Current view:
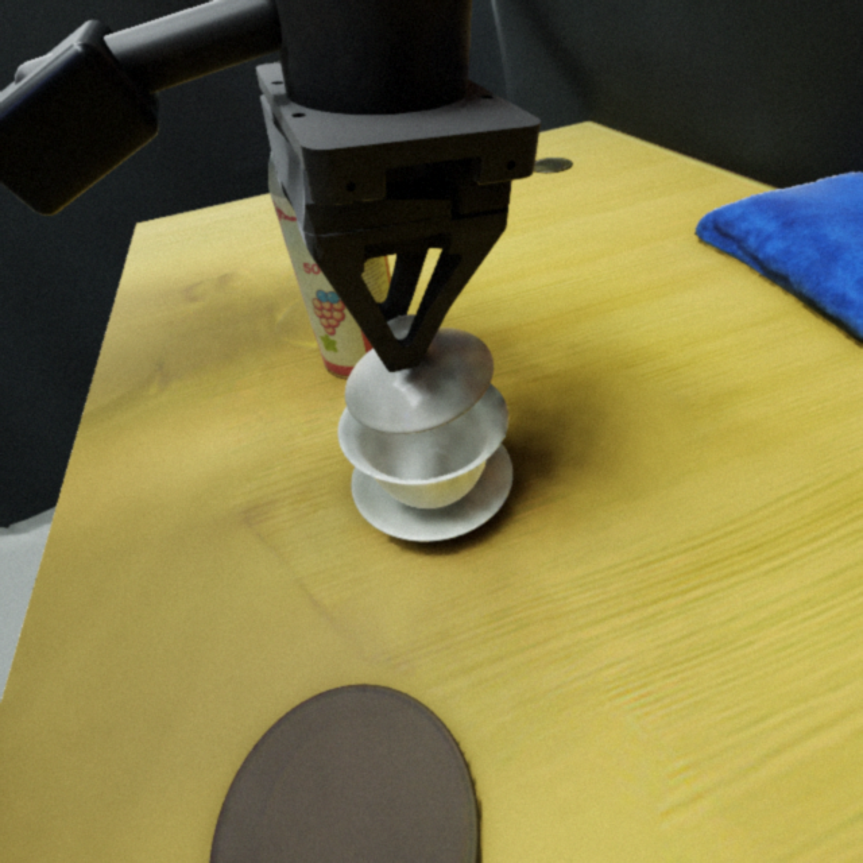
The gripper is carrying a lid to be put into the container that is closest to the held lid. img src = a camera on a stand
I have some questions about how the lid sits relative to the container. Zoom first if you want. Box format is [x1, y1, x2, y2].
[250, 270, 520, 540]
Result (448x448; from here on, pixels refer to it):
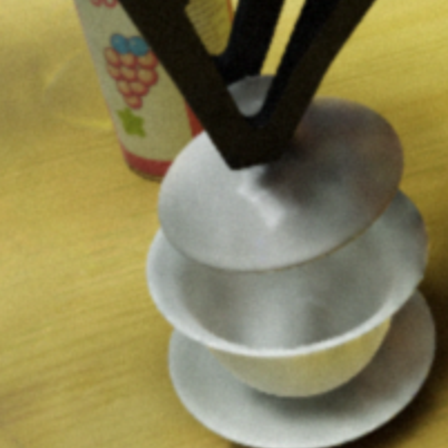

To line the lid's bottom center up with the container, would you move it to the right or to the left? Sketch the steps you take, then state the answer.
Bottom at (279, 179), container at (286, 246)
Gap along the axis ≈ 22.3 mm
Pushed straight in, it lands at (288, 236)
Its miss has a component of 3.4 px to the right
Scale that way ≈ 3.21 px/mm
Offset = 3.4 / 3.21 = 1.1 mm
So: Left

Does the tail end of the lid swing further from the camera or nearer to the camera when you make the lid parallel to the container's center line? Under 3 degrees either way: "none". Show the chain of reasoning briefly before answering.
If it were straight, the lid would be seen about 53° from end-on
It's seen about 51° from end-on
Its tail end leans 53 - 51 = 2° nearer to the camera, so its bottom points further from the camera
So: none

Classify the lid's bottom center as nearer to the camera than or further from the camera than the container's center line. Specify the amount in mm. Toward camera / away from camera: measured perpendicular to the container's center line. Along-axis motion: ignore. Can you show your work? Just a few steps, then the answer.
Bottom at (279, 179), container at (286, 246)
Gap along the axis ≈ 22.3 mm
Pushed straight in, it lands at (288, 236)
Its miss has a component of 10.0 px further from the camera
Scale that way ≈ 2.13 px/mm
Offset = 10.0 / 2.13 = 4.7 mm
So: Further, 4.7 mm

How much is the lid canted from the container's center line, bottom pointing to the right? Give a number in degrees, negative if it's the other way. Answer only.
8
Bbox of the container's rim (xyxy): [157, 165, 420, 348]
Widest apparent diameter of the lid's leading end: 253 px
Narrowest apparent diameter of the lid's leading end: 163 px
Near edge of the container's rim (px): (302, 346)
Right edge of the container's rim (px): (417, 225)
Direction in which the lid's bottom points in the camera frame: [0.23, 0.66, 0.72]
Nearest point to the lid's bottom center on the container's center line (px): (277, 190)
